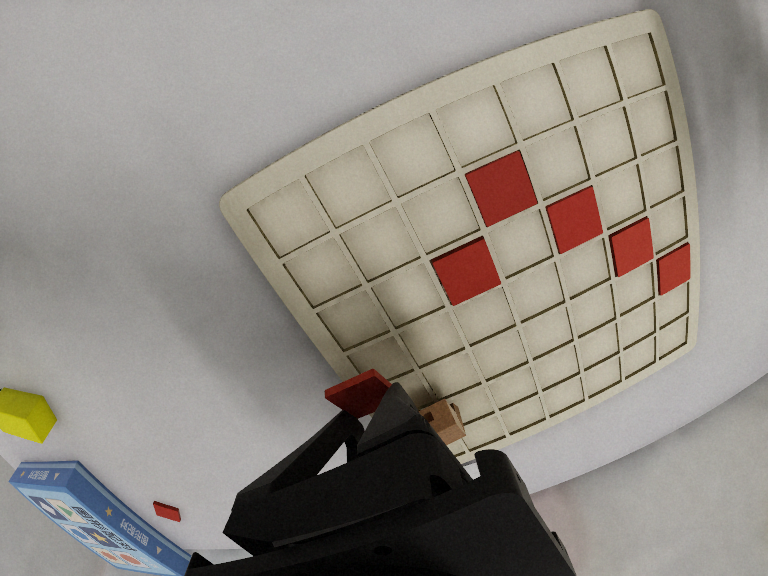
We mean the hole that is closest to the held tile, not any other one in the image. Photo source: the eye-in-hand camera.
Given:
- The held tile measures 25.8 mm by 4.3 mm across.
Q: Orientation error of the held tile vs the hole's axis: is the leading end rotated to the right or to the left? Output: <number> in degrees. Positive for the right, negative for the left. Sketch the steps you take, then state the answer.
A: Leading end at (379, 406)
20 mm back along its center line: (355, 389)
If it were straight, that would be at (360, 391)
The difference has a component of 5.2 px to the left
At about 2.1 px/mm, that's 5.2 / 2.1 = 2.5 mm
Its tail end leans asin(2.5 / 20) = 7° that way, so its leading end points to the right
Final answer: 7

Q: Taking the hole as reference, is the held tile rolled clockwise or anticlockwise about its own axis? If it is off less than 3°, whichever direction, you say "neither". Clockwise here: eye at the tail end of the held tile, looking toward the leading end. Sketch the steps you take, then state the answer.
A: Across its leading end, its midline runs from (356, 415) to (402, 396)
Matched to the hole, that would run from (356, 418) to (402, 393)
So it's rolled about 7° clockwise
Final answer: clockwise

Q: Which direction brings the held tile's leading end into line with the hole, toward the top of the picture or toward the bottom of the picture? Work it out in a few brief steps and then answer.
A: Leading end at (379, 406), hole at (409, 426)
Gap along the axis ≈ 28.3 mm
Pushed straight in, it lands at (400, 423)
Its miss has a component of 4.2 px toward the top of the picture
Scale that way ≈ 1.77 px/mm
Offset = 4.2 / 1.77 = 2.4 mm
Final answer: down

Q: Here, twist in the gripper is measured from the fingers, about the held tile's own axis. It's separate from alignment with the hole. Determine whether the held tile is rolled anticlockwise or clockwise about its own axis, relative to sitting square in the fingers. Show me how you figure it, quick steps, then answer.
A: Across its leading end, its midline runs from (356, 415) to (402, 396)
Square in the fingers, that would run from (356, 417) to (402, 394)
So it's rolled about 6° clockwise
Final answer: clockwise

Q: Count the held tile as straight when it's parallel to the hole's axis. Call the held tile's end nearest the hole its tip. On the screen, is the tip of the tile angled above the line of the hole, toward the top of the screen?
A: No

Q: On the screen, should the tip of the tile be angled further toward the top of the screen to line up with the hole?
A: Yes

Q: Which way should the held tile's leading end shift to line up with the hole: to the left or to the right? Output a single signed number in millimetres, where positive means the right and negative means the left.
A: 5.1
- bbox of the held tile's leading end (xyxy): [355, 392, 403, 419]
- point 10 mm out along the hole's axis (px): (402, 421)
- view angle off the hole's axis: 26°
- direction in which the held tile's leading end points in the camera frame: [0.50, 0.59, 0.63]
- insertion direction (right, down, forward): [0.39, 0.57, 0.72]
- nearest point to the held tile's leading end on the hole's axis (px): (389, 409)
